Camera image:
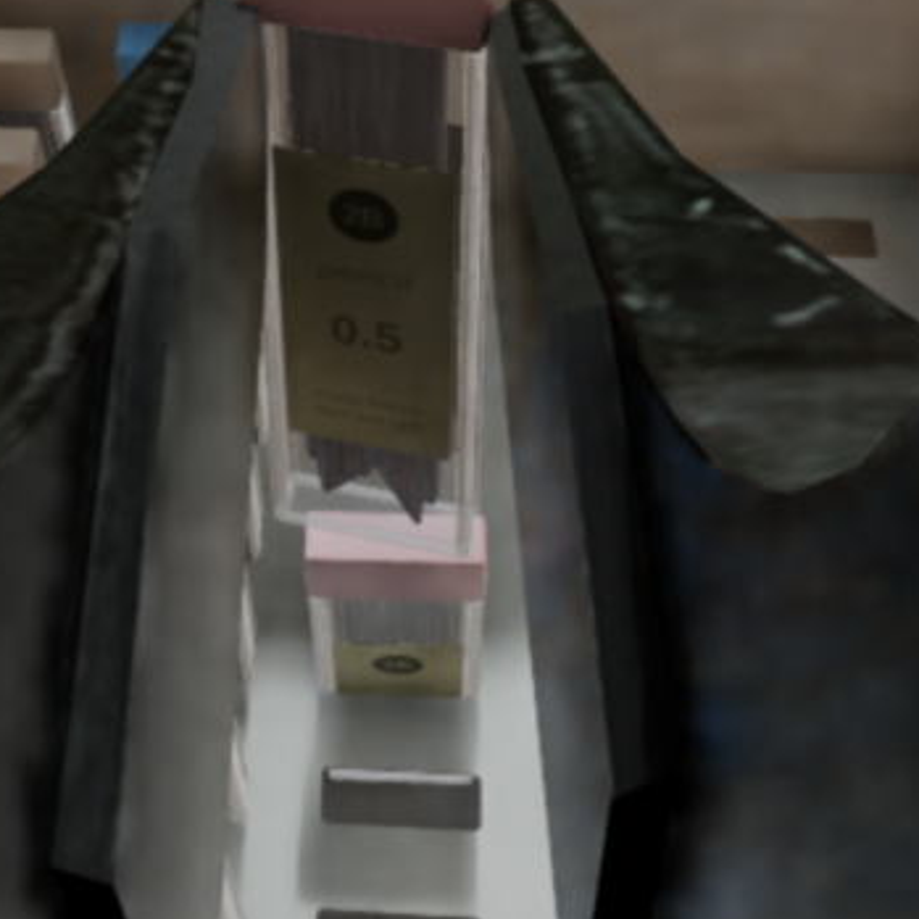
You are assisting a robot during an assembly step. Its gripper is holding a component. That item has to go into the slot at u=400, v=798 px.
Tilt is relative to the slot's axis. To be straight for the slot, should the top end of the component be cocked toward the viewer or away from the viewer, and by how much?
Toward the viewer, 12°
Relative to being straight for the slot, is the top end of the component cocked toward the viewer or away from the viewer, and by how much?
Away from the viewer, 12°
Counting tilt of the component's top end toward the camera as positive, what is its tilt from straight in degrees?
-12°
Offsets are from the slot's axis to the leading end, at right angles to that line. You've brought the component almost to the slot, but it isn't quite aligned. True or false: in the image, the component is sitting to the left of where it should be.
True
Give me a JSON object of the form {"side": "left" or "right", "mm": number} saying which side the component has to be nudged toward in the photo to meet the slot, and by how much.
{"side": "right", "mm": 2}
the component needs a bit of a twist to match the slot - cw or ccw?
ccw
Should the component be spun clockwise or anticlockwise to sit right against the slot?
anticlockwise
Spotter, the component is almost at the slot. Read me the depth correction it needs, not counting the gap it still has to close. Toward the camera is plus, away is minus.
+8 mm
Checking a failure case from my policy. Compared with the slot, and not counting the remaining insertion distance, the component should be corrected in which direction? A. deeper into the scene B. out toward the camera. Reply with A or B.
B
